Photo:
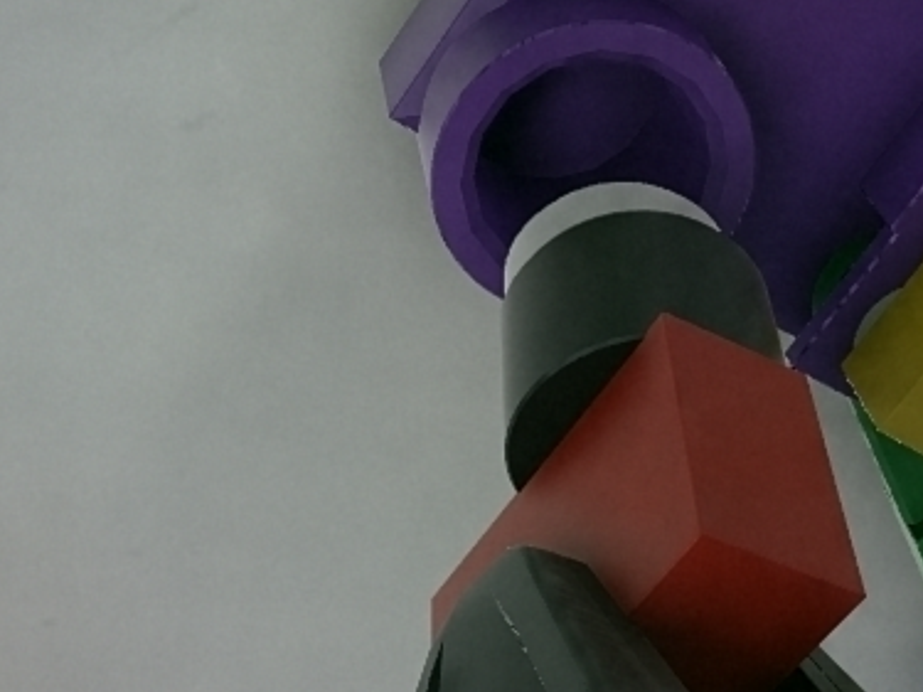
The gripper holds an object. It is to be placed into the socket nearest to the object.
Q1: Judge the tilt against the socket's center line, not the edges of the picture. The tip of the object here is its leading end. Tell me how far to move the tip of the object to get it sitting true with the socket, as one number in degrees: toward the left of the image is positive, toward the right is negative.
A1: 9°
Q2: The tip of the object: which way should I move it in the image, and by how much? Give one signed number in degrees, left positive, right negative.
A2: 9°
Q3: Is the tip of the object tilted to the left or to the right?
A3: The tip is tilted to the right.
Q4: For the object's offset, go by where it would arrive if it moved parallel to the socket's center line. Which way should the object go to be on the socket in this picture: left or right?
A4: right
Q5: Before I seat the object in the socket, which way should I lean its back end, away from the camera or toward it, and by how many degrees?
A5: Toward the camera, by 6 degrees.
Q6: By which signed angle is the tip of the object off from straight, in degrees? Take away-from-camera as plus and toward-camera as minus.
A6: -6°
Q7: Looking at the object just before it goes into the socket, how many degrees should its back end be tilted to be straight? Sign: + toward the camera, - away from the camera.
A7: +6°
